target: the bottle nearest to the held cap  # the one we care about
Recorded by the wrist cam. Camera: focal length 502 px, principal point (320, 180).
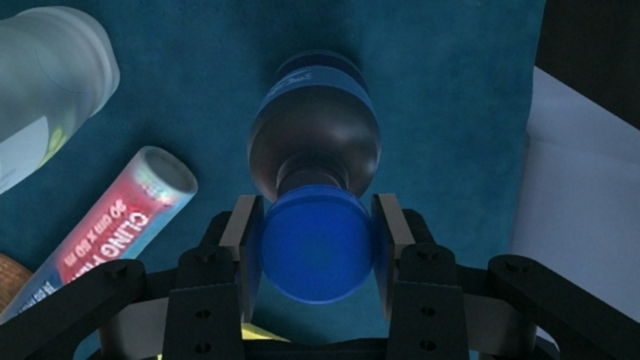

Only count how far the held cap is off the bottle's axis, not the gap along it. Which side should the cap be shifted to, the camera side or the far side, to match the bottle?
The far side, 8.0 mm.
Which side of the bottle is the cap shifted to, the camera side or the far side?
The camera side, 8.0 mm.
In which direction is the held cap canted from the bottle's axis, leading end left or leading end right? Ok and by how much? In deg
0 deg
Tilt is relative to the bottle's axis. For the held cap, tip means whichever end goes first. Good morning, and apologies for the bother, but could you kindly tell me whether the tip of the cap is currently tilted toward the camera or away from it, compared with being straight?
Away
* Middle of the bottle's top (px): (312, 199)
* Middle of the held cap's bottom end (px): (317, 235)
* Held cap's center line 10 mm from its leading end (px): (317, 245)
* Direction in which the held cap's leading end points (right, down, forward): [-0.02, -0.16, 0.99]
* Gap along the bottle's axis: 38.1 mm
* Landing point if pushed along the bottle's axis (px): (316, 180)
